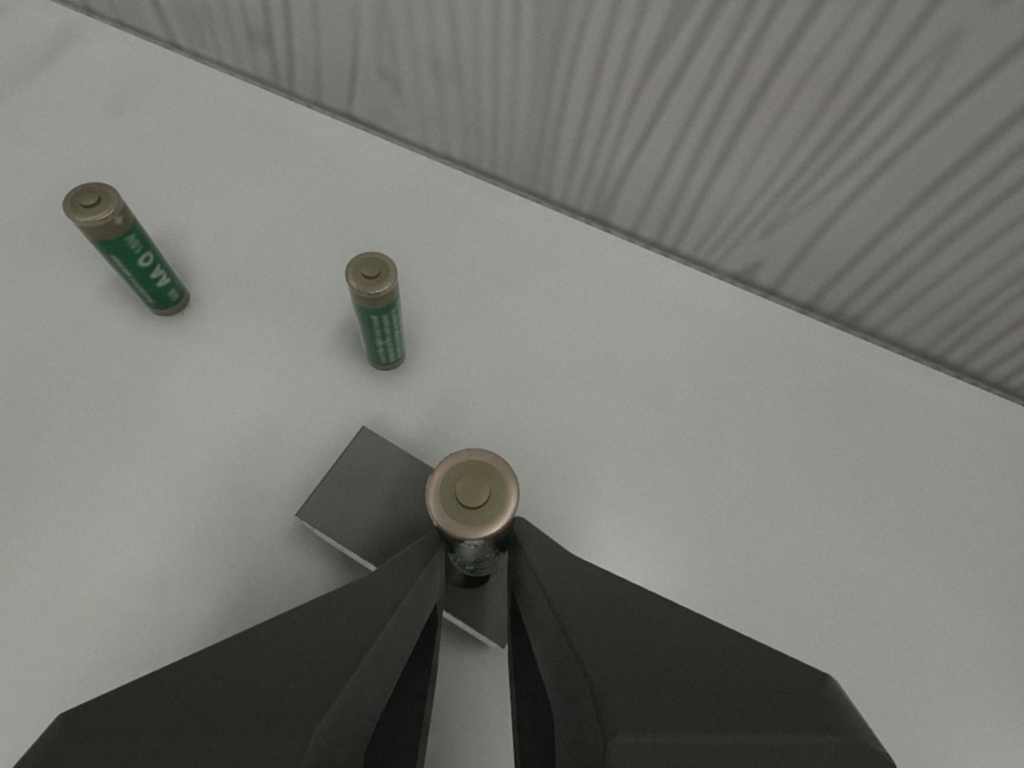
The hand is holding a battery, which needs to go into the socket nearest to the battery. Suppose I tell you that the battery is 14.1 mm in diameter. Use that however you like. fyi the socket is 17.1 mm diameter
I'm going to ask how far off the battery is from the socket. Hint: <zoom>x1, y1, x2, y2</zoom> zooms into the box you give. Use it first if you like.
<zoom>390, 490, 520, 620</zoom>
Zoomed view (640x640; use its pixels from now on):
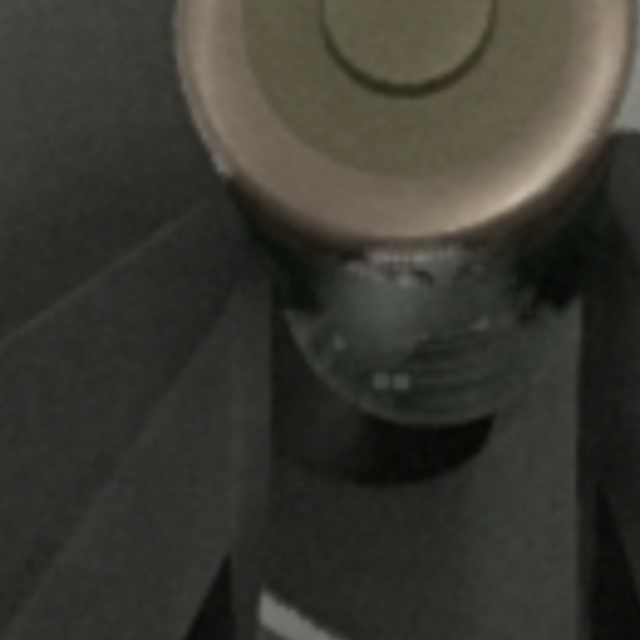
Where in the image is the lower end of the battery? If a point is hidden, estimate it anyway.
x=434, y=267
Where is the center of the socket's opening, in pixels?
x=383, y=306
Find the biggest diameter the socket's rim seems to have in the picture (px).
353 px
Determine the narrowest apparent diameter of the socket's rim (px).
338 px
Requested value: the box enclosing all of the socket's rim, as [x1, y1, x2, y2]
[213, 135, 552, 486]
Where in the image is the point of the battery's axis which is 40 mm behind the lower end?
x=414, y=75
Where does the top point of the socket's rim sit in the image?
x=389, y=134
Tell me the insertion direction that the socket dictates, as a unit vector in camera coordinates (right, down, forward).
[-0.12, 0.41, 0.90]
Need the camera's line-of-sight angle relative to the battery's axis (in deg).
9°
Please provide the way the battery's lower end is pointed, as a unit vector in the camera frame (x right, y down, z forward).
[-0.04, 0.42, 0.91]
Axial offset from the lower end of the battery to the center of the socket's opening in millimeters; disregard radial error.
Can't tell exactly from nearly end-on: about 9 to 24 mm. A look from the side would help.
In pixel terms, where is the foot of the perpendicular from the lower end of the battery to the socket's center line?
x=396, y=270
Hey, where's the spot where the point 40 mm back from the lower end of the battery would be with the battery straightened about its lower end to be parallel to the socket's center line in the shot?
x=513, y=84
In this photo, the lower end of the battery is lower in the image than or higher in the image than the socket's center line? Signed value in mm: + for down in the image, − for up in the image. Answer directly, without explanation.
-0.2
